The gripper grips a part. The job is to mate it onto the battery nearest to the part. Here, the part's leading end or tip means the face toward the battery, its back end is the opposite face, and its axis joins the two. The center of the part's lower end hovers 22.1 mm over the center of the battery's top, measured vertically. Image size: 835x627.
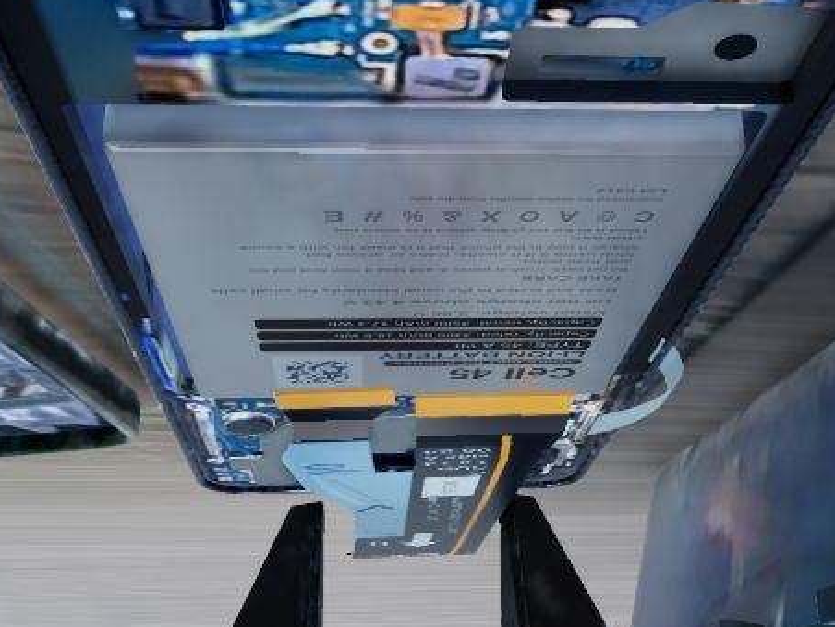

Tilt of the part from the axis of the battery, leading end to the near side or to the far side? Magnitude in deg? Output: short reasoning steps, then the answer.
Leading end at [426, 497]
10 mm back along its center line: [429, 585]
If it were straight, that would be at [429, 584]
The difference has a component of 0.9 px to the far side
At about 1.56 px/mm, that's 0.9 / 1.56 = 0.6 mm
Its back end leans asin(0.6 / 10) = 3° that way, so its leading end points to the near side
So: Near side, 3°
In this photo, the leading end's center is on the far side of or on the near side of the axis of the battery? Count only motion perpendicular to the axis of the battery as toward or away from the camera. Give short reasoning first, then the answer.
Leading end at [426, 497], battery at [416, 300]
Gap along the axis ≈ 22.1 mm
Pushed straight on, it lands at [421, 322]
Its miss has a component of 21.6 px to the far side
Scale that way ≈ 3.26 px/mm
Offset = 21.6 / 3.26 = 6.6 mm
So: Far side
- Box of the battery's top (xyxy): [94, 144, 751, 400]
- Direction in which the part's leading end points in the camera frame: [-0.04, -0.94, 0.35]
